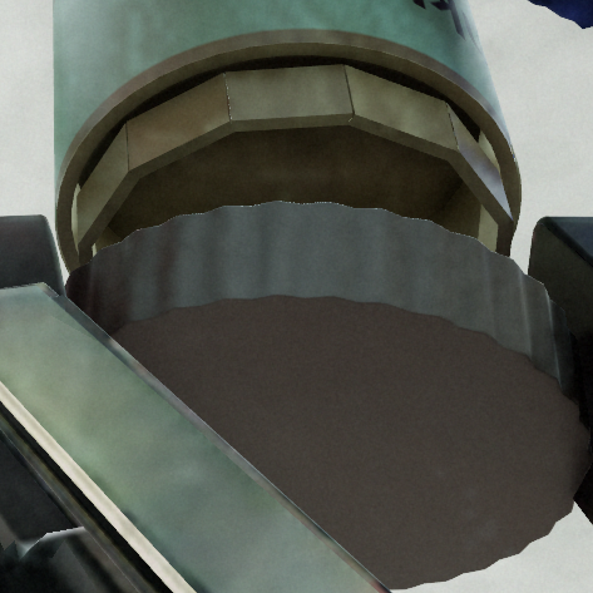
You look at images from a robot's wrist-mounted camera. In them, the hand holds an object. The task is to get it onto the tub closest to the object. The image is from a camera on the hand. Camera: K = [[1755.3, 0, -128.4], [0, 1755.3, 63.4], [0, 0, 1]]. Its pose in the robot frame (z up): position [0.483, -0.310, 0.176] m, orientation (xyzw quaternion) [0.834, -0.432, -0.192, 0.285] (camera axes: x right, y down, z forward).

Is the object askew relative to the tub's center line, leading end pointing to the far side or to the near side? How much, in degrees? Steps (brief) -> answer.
If it were straight, the object would be seen about 50° from end-on
It's seen about 55° from end-on
Its back end leans 55 - 50 = 5° to the far side, so its leading end points to the near side
So: Near side, 5°
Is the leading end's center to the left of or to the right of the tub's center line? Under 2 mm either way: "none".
none
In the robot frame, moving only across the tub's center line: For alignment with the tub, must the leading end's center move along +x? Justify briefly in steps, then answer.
Move right ≈ 0.7 mm, along [0.74, -0.67, 0.00]
Move to the far side ≈ 2.0 mm, along [-0.67, -0.74, 0.00]
x: 0.7 × 0.74 + 2.0 × -0.67 = -0.8 mm
So: No
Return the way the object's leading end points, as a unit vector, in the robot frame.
[0.13, 0.00, -0.99]
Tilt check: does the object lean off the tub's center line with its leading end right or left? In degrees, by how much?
Right, 6°
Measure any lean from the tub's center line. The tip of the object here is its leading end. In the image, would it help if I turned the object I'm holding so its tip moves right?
No
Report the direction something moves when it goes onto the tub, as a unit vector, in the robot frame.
[0.00, 0.00, -1.00]
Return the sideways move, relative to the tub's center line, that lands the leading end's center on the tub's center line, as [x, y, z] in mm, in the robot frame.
[-0.8, -1.9, 0.0]
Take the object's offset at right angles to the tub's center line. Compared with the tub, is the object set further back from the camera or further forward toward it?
Further forward
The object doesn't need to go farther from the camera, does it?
Yes, it does.
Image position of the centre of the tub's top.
[292, 275]
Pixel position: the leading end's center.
[298, 369]
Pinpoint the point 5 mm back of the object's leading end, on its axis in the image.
[298, 415]
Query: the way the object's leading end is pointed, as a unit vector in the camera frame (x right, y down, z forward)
[0.15, -0.72, 0.68]
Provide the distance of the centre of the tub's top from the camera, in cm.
18.0 cm
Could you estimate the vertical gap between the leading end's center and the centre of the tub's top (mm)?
13.6 mm
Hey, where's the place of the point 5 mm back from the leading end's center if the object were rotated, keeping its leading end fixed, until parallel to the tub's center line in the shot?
[304, 412]
